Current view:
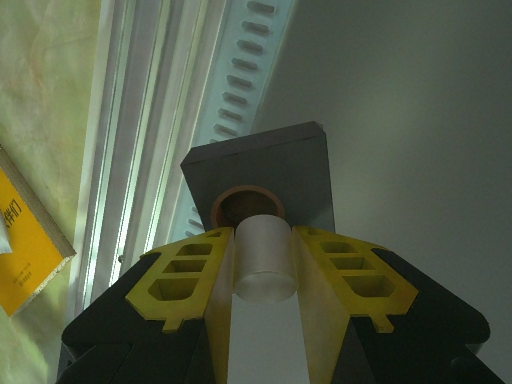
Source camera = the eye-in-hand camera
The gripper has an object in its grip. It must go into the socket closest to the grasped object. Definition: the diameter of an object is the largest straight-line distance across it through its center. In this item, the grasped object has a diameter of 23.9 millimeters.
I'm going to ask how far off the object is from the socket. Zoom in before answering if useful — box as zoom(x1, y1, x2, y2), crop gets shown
zoom(170, 160, 350, 340)
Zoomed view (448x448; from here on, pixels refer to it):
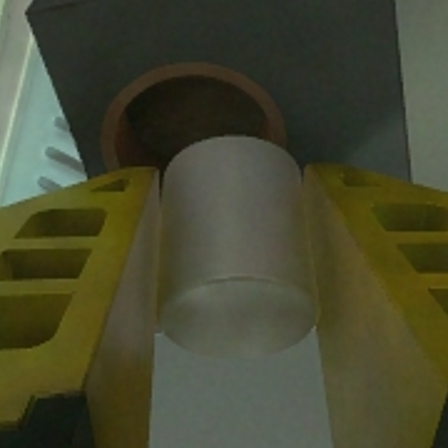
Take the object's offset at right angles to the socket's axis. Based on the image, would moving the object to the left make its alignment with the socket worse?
No
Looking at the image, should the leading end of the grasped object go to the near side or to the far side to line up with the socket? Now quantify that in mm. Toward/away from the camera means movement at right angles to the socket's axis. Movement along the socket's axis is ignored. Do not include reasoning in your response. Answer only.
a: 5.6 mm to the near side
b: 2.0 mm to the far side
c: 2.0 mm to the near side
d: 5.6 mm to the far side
a
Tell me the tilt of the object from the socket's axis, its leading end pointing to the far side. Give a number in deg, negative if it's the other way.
-14
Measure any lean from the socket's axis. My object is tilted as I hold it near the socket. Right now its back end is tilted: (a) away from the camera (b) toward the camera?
a
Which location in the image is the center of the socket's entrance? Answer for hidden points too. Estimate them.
(193, 145)
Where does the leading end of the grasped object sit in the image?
(232, 183)
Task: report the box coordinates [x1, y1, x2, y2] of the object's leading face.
[163, 136, 300, 224]
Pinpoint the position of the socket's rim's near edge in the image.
(191, 75)
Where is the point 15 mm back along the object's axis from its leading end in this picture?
(235, 257)
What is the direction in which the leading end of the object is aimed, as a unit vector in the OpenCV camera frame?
[-0.01, -0.66, 0.75]
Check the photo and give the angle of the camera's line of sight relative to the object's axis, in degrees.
50
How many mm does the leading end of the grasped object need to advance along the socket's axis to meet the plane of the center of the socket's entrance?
3.6 mm
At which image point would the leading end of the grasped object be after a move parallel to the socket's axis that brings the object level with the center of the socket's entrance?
(231, 171)
